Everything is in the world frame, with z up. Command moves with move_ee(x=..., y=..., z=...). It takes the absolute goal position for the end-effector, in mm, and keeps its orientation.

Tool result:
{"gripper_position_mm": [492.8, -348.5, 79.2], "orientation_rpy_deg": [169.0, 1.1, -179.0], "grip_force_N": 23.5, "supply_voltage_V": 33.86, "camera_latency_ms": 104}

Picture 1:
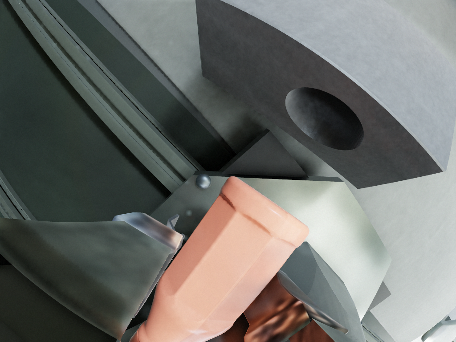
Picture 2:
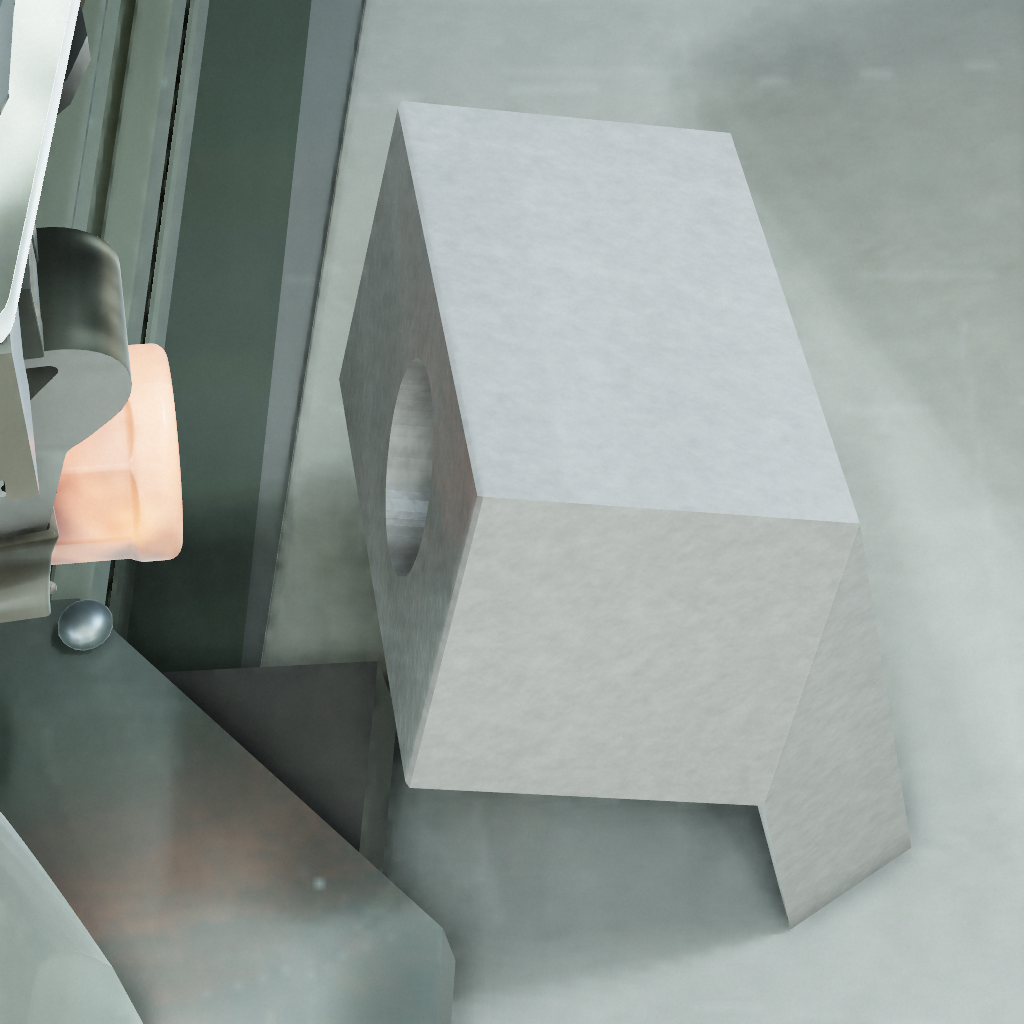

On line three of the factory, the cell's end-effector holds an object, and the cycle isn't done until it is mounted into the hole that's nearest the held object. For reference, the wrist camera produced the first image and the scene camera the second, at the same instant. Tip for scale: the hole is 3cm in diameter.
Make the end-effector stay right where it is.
move_ee(x=492.8, y=-348.5, z=79.2)
